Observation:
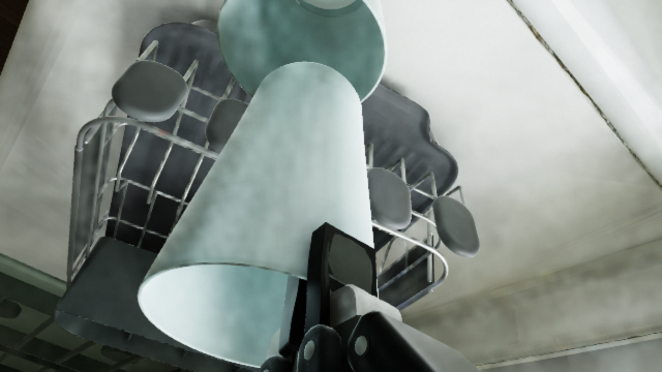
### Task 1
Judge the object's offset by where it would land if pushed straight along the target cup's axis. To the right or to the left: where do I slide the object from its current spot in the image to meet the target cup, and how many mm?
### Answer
To the left, 12.2 mm
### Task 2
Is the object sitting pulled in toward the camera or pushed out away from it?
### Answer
Pushed out away from the camera, 23.1 mm.
